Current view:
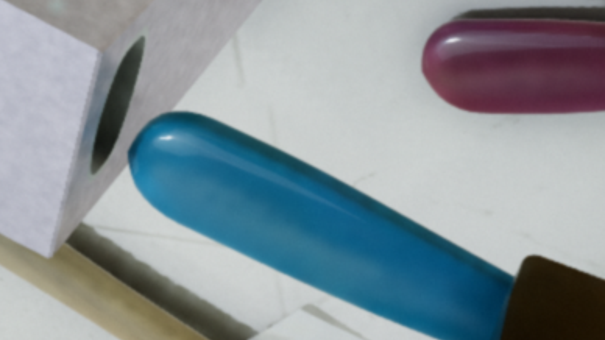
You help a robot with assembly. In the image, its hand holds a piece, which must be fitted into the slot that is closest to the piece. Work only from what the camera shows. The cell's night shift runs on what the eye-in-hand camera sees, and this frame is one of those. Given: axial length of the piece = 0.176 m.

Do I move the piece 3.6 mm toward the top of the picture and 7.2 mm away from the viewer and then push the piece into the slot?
No. That move goes the wrong way. Tilt the piece's back end 3.5° away from the viewer, pivoting on its leading end. Shift the piece 3.6 mm toward the top of the picture and 7.2 mm toward the viewer. Then slide it straight in.
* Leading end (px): (133, 144)
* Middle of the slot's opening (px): (115, 109)
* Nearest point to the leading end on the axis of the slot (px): (135, 119)
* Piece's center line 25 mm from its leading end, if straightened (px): (273, 218)
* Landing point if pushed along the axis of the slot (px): (114, 134)
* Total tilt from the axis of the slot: 3.7°
